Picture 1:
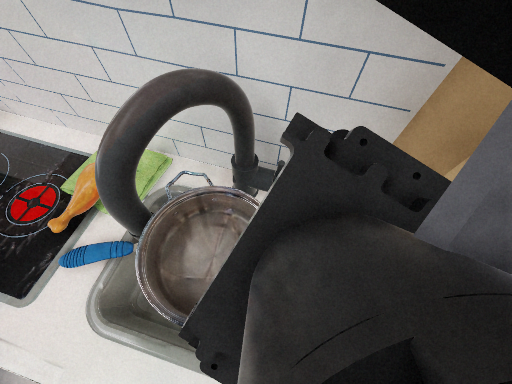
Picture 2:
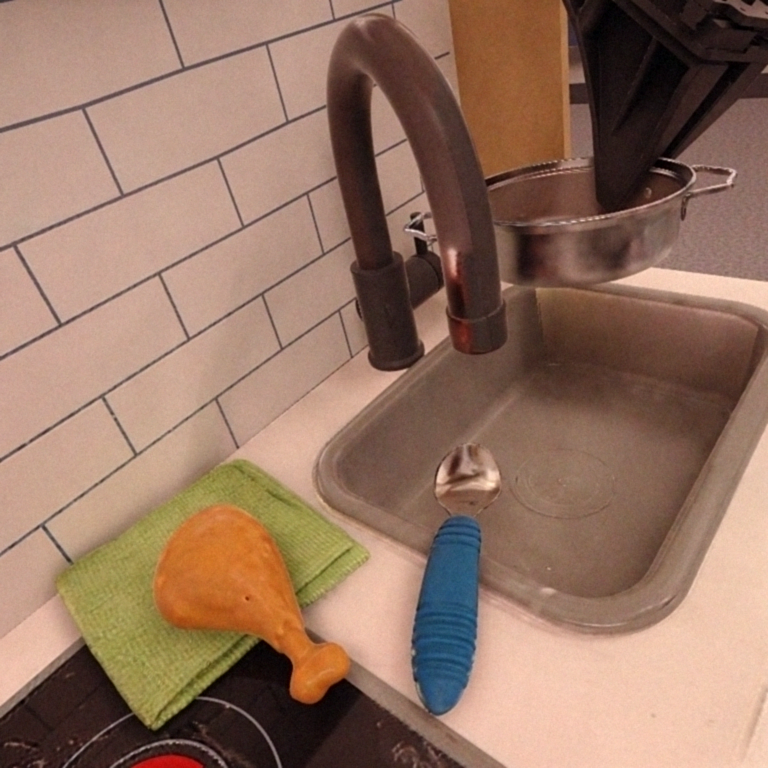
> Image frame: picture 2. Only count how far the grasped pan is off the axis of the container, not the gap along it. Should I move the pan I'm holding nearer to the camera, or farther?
I should move it nearer.
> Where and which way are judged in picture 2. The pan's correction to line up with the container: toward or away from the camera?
Toward
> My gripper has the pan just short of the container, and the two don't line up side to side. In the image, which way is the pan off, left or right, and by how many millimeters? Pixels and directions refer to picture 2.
Right, 7.8 mm
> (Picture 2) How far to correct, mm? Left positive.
7.8 mm
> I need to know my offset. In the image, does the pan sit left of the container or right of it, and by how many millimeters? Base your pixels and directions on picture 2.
Right of it, 7.8 mm
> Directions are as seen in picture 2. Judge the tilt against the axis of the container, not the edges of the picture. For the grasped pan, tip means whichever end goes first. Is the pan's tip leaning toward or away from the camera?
It's leaning toward the camera.
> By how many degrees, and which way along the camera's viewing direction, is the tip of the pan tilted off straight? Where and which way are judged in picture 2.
5° toward the camera
